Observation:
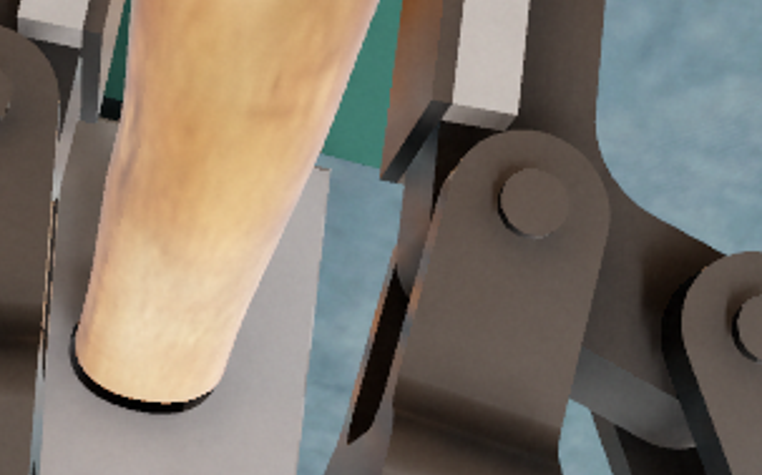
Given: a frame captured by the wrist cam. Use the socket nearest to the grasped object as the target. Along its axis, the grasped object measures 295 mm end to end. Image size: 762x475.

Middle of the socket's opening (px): x=145, y=356
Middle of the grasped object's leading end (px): x=150, y=351
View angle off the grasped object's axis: 15.6°
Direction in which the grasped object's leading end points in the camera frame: [-0.08, 0.41, 0.91]
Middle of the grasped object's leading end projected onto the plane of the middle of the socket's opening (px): x=144, y=356
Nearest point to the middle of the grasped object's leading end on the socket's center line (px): x=150, y=351

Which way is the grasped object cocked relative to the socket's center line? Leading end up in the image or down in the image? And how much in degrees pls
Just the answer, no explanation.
Down, 2.7°

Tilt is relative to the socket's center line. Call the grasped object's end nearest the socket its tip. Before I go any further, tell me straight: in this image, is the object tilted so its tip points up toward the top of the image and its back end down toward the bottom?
No

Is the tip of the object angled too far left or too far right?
Too far right

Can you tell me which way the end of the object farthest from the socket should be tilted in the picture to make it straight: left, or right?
Right
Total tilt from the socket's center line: 9.6°
